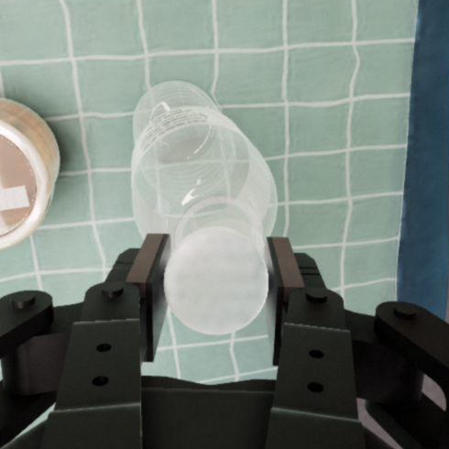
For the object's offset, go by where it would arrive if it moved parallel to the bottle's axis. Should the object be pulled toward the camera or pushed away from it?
pulled

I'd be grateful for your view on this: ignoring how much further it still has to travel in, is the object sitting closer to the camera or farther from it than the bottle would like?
farther

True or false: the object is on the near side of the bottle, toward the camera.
False

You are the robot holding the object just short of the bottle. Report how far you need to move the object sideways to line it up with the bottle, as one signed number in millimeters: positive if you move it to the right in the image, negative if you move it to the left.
+5 mm

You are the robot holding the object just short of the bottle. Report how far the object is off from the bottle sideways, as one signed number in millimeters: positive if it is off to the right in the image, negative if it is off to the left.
-5 mm

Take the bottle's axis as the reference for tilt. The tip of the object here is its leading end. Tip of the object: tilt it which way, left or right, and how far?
3° to the left

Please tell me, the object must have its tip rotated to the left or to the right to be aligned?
To the left.

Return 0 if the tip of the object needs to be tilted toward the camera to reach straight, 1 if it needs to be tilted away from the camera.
0

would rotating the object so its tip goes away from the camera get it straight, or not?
no

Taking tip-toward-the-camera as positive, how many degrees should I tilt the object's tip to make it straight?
20 degrees
